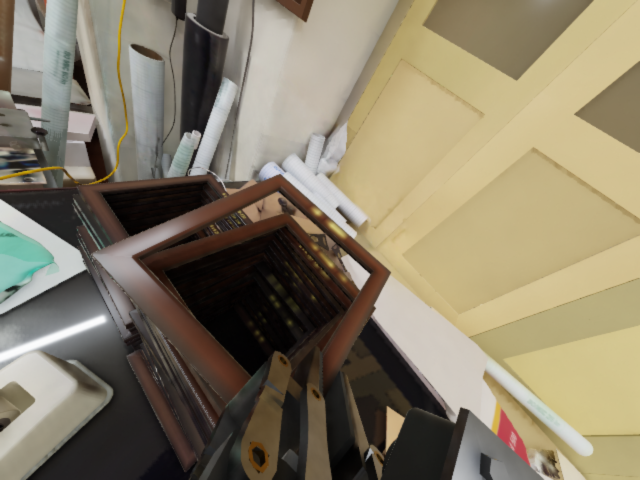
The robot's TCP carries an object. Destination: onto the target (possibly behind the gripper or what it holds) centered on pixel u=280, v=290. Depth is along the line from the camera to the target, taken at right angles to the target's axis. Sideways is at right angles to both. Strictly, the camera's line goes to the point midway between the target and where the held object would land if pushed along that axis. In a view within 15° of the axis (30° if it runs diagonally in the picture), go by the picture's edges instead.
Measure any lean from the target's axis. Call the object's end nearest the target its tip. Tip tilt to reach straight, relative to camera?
9° toward the camera.
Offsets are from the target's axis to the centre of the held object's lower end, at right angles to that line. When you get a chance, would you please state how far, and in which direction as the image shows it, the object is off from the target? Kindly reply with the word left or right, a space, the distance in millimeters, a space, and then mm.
left 12 mm
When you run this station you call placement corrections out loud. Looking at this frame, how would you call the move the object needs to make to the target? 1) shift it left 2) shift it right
2
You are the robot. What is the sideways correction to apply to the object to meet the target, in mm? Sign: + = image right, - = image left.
+12 mm
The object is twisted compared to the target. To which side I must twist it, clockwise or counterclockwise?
Clockwise
